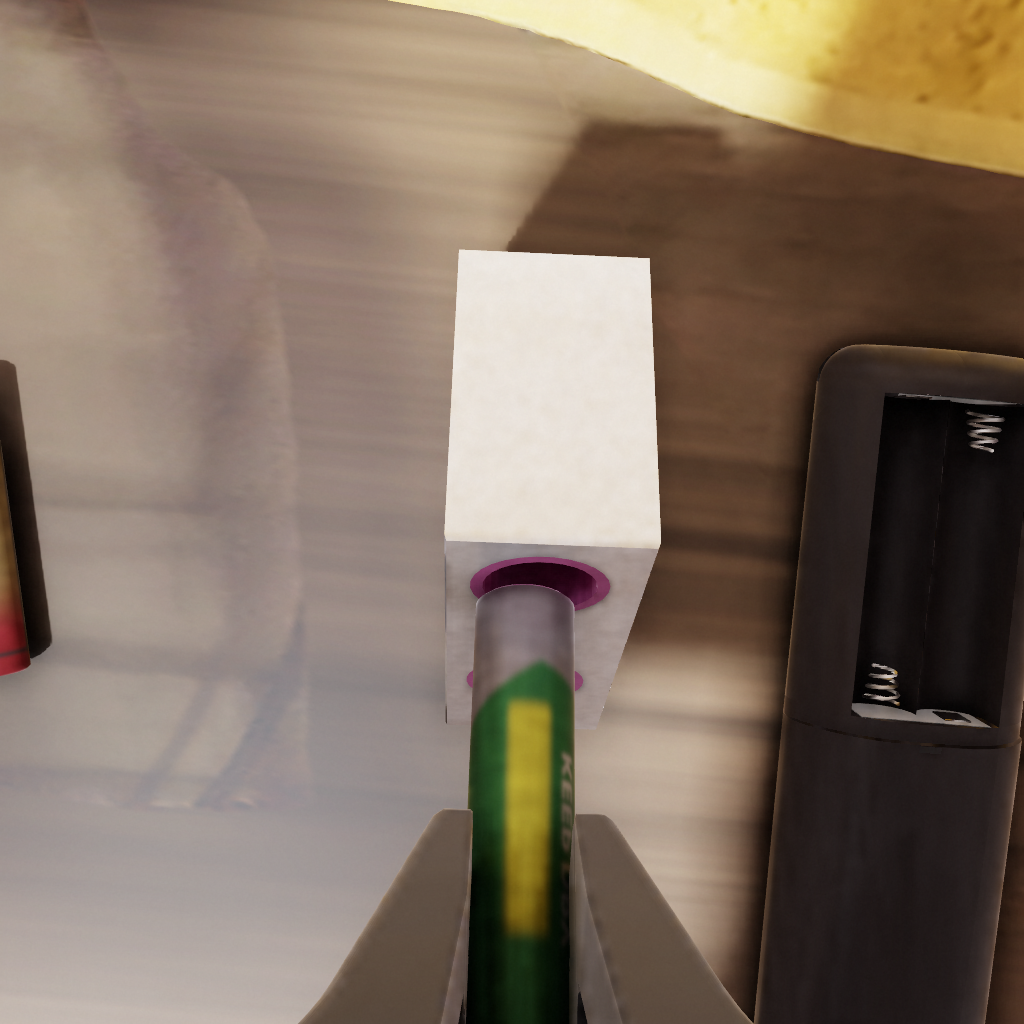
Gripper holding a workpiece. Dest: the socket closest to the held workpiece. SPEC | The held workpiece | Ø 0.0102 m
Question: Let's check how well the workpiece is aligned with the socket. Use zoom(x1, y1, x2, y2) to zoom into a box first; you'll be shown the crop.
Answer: zoom(160, 420, 720, 980)
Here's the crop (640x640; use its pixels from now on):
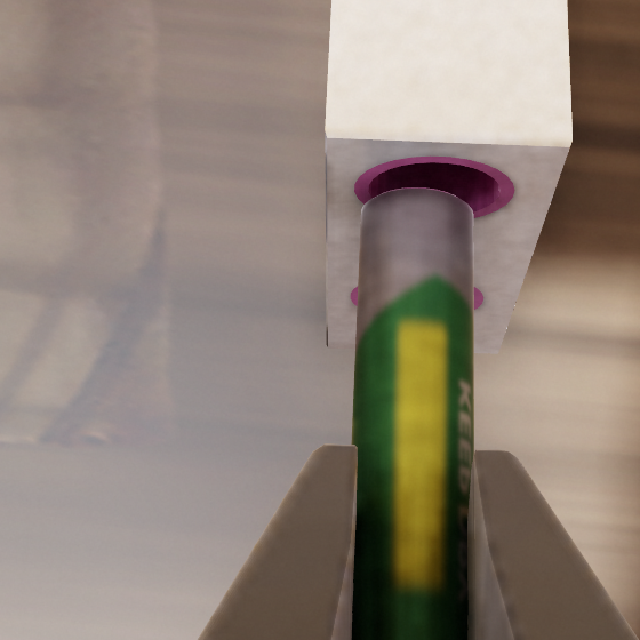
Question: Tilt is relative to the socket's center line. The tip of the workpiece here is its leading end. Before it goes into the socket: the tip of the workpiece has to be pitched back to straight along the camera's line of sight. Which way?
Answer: Toward the lens
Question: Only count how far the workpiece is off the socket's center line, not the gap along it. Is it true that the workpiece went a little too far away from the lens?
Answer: Yes
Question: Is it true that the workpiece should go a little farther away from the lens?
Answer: No
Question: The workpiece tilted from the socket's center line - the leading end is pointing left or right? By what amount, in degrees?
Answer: 0°
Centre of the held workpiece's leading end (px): (417, 208)
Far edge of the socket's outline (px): (433, 217)
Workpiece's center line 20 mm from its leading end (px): (412, 422)
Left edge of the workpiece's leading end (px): (361, 207)
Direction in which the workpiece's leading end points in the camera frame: [0.02, -0.87, 0.50]
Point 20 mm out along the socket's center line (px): (432, 409)
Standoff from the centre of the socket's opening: 1 mm
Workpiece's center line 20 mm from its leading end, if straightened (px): (413, 425)
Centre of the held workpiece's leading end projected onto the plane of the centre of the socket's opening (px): (417, 200)
